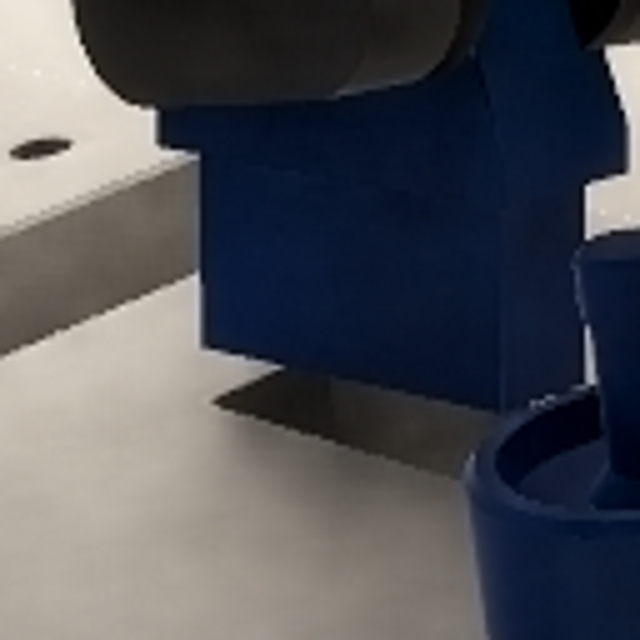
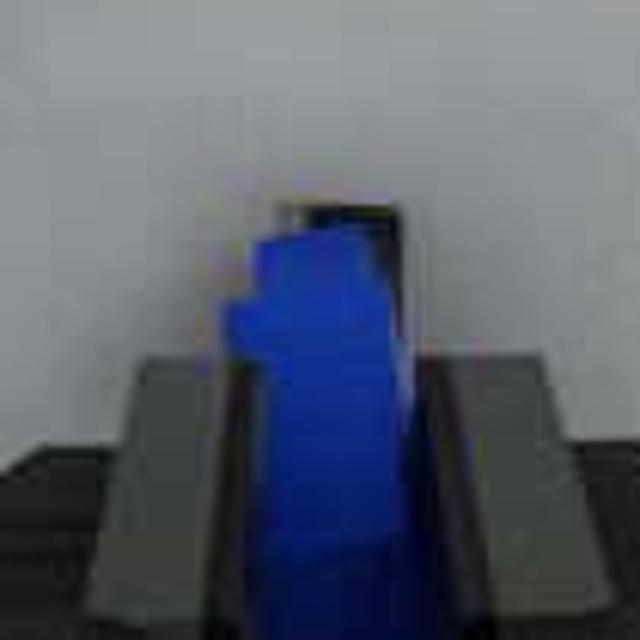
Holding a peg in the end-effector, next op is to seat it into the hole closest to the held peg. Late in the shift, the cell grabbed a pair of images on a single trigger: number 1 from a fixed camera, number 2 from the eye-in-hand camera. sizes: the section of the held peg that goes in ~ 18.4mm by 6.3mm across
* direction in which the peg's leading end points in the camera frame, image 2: [-0.03, -0.37, 0.93]
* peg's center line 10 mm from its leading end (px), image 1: (388, 156)
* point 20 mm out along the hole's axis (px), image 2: (281, 528)
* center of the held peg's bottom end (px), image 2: (336, 366)
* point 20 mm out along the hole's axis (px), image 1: (335, 6)
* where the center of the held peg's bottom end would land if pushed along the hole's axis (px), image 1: (397, 410)

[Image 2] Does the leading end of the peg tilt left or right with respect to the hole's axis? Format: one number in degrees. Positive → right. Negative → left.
-9

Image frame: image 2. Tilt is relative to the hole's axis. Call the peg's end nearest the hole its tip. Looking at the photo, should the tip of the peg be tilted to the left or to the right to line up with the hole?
To the right.

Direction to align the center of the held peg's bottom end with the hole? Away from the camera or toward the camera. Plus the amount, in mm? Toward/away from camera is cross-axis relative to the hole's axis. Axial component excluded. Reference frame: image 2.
0 mm
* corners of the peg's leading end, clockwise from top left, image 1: (200, 347), (288, 320), (587, 383), (501, 414)
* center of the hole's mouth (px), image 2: (340, 350)
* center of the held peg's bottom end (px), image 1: (390, 365)
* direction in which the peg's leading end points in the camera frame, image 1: [0.00, 0.99, 0.15]
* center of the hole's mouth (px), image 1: (398, 412)

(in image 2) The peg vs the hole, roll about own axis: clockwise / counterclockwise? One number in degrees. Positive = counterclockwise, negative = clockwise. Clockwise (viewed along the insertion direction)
9

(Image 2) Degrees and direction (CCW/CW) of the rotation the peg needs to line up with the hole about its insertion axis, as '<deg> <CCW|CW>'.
9 CW
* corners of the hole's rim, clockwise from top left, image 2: (273, 202), (401, 208), (405, 494), (282, 486)
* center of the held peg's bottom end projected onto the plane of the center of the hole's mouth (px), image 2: (342, 348)
